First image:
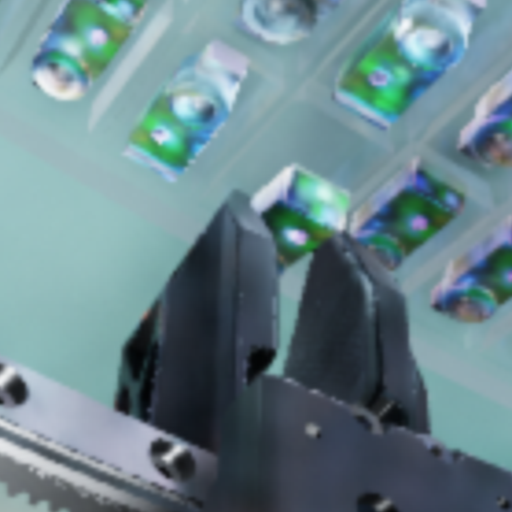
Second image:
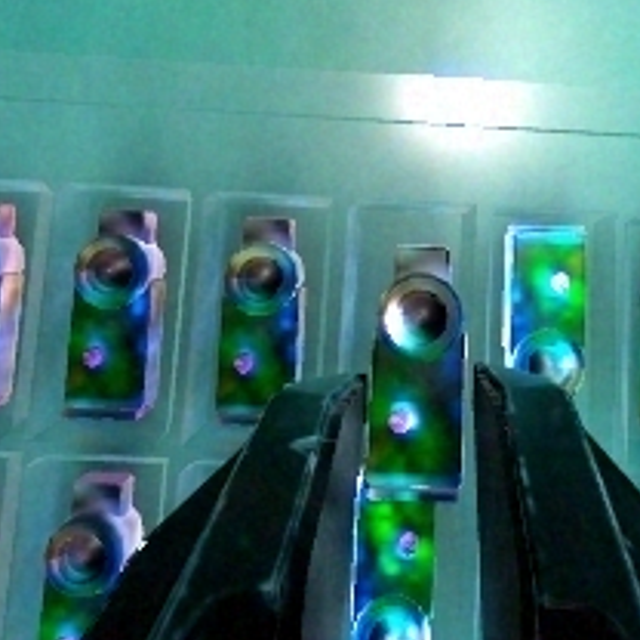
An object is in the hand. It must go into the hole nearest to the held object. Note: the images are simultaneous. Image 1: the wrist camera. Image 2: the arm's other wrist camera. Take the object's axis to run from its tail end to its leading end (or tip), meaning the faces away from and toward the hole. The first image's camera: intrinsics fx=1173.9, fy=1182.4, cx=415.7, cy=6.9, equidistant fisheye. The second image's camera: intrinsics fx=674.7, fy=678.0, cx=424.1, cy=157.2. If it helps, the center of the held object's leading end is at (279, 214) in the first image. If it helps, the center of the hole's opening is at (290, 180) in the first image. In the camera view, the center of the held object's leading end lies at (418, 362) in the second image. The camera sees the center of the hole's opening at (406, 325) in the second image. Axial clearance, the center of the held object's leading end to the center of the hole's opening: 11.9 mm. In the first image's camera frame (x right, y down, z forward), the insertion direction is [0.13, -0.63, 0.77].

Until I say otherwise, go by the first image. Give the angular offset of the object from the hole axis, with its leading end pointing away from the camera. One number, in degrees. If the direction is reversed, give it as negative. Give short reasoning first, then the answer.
Leading end at (279, 214)
10 mm back along its center line: (267, 260)
If it were straight, that would be at (267, 256)
The difference has a component of 4.0 px farther from the camera
At about 3.32 px/mm, that's 4.0 / 3.32 = 1.2 mm
Its tail end leans asin(1.2 / 10) = 7° that way, so its leading end points closer to the camera
Answer: -7

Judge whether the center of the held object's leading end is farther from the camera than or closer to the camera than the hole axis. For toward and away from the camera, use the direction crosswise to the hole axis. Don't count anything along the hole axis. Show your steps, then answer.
Leading end at (279, 214), hole at (290, 180)
Gap along the axis ≈ 11.9 mm
Pushed straight in, it lands at (292, 166)
Its miss has a component of 14.0 px closer to the camera
Scale that way ≈ 3.41 px/mm
Offset = 14.0 / 3.41 = 4.1 mm
Answer: Closer

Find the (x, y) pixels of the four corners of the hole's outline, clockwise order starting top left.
(297, 96), (395, 154), (285, 253), (195, 204)

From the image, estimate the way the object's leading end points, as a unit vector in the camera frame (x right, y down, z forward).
[0.15, -0.71, 0.68]

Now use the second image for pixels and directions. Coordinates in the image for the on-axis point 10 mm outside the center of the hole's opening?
(408, 334)

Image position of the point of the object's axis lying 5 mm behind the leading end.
(418, 365)

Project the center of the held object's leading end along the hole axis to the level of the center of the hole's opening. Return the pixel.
(415, 349)
